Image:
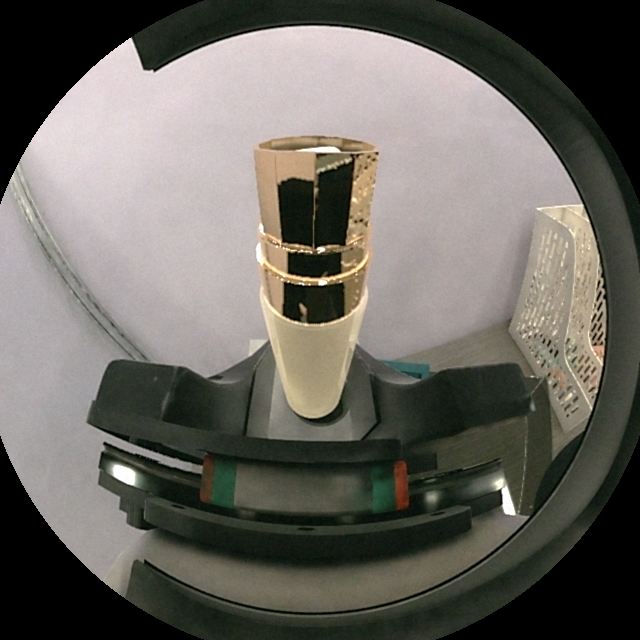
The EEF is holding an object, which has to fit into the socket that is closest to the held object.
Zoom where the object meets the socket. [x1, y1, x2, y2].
[130, 260, 410, 540]
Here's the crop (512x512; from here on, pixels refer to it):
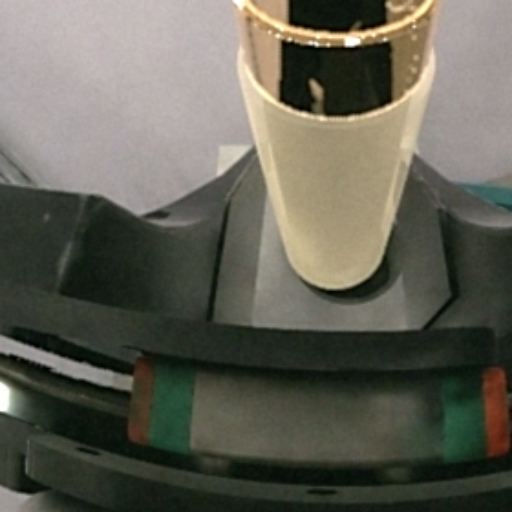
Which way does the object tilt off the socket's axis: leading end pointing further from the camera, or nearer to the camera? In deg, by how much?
1 degree nearer
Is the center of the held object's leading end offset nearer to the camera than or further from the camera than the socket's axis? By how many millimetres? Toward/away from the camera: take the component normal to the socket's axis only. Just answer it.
3.0 mm further
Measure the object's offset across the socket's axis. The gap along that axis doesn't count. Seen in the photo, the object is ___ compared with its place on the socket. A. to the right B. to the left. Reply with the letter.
B
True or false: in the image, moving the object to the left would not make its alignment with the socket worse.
False
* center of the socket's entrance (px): [348, 250]
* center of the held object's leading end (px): [334, 243]
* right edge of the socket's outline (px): [399, 251]
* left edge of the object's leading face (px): [286, 240]
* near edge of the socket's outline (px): [347, 299]
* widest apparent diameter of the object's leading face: 97 px
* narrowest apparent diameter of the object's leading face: 89 px
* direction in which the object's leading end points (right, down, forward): [-0.03, 0.62, 0.78]
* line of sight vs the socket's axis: 19 degrees
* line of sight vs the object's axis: 21 degrees
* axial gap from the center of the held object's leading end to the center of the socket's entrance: 0.3 mm
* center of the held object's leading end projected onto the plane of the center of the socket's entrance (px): [334, 243]
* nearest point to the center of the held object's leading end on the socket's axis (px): [348, 250]
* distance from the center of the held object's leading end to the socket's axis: 6.7 mm
